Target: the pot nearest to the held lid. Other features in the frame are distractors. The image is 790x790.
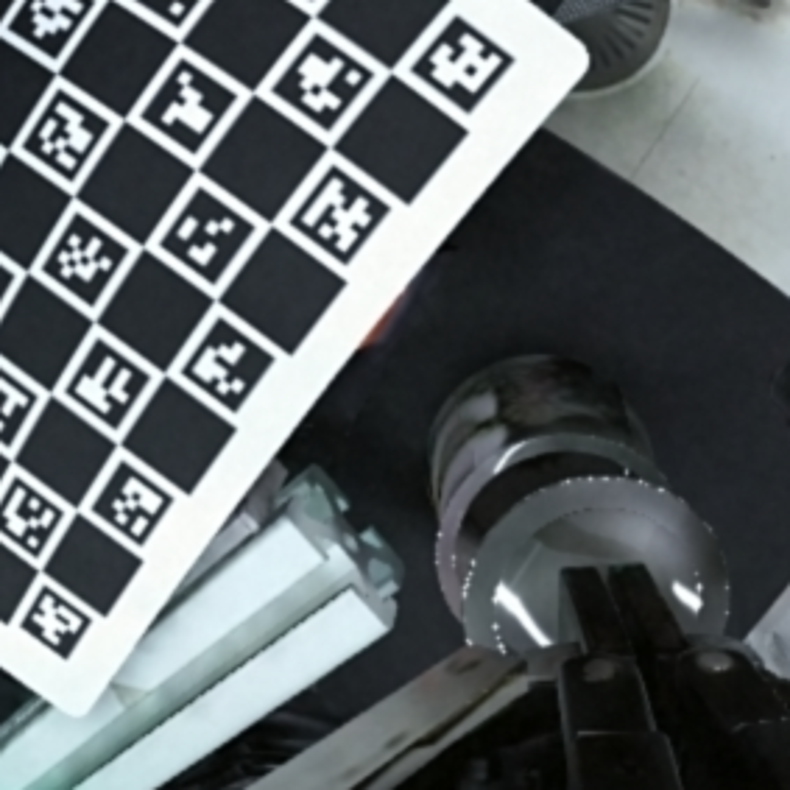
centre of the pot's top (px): (563, 557)
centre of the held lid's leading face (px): (597, 605)
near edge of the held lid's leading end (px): (563, 478)
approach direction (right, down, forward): [0.08, -0.41, 0.91]
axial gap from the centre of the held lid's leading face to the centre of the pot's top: 13 mm
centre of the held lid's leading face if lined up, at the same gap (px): (570, 584)
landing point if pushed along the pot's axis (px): (589, 578)

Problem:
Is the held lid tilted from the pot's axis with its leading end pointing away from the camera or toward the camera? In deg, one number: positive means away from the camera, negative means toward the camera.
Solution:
4

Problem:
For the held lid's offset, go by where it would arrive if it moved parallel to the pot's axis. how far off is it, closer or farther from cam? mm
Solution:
farther, 6 mm

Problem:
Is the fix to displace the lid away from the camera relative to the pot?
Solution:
No

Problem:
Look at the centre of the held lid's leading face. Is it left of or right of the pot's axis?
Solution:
right
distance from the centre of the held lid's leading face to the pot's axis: 8 mm
